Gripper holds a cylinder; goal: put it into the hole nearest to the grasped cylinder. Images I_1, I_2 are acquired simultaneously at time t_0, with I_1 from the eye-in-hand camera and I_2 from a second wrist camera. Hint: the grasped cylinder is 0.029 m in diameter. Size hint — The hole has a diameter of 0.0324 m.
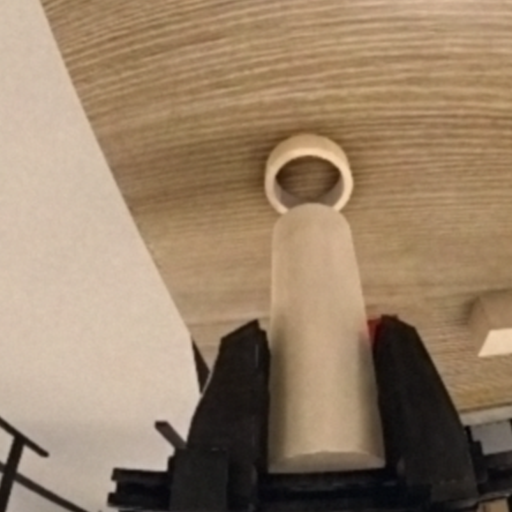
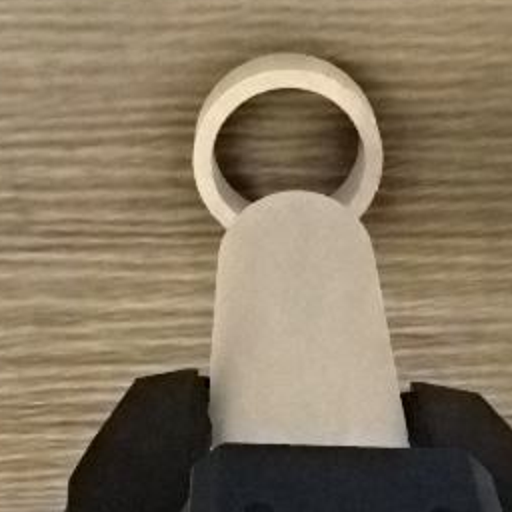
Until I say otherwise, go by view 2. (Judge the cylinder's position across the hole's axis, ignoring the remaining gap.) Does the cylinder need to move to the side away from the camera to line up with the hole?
No
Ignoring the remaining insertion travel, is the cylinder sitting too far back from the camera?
Yes.
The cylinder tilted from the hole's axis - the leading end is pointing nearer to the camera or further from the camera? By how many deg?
Nearer, 1°
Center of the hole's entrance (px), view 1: (308, 186)
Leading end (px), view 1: (311, 235)
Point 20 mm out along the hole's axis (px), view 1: (310, 211)
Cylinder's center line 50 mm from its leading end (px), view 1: (319, 341)
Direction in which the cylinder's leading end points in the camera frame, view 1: [0.03, -0.73, 0.68]
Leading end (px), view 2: (295, 263)
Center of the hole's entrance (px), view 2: (288, 162)
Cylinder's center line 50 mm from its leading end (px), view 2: (303, 395)
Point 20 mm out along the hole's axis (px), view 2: (290, 194)
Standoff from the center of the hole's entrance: 42.7 mm
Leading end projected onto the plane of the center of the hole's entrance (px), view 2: (289, 186)
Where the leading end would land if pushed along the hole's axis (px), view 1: (307, 176)
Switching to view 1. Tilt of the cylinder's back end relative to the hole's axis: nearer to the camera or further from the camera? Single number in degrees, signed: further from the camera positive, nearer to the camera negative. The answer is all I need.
-1
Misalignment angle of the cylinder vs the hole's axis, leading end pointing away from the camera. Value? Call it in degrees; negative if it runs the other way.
1
